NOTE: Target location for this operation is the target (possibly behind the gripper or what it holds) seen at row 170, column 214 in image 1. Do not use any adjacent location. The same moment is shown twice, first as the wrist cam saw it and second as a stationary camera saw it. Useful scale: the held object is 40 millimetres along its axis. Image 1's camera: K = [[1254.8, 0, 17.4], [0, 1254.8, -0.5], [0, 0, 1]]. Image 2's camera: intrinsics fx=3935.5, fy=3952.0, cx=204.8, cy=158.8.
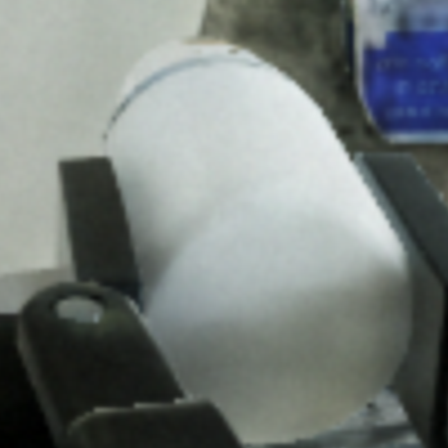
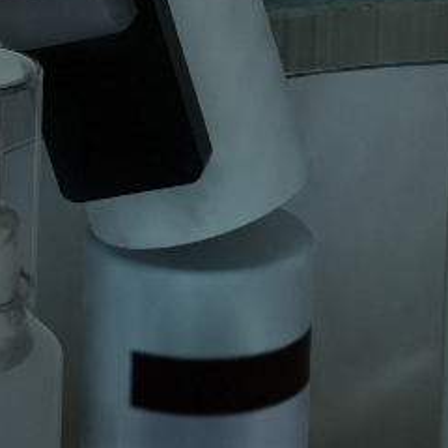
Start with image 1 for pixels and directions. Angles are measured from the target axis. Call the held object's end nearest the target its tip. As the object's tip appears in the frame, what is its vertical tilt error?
Tip tilted up
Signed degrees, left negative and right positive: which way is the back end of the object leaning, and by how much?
+7°
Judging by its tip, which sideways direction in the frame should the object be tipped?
Right
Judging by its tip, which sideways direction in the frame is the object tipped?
Left
